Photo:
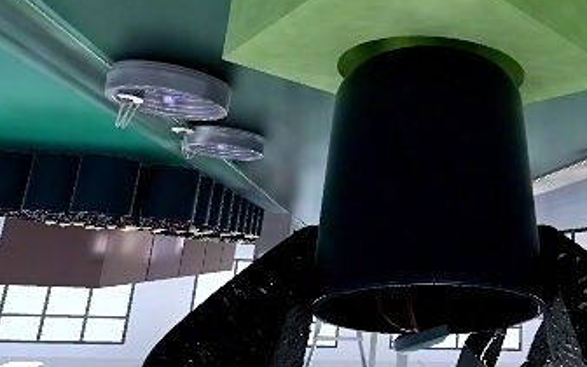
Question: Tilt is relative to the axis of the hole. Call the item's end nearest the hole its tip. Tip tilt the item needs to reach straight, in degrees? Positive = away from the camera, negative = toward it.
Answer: -18.0°
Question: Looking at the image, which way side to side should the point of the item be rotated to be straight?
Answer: Right
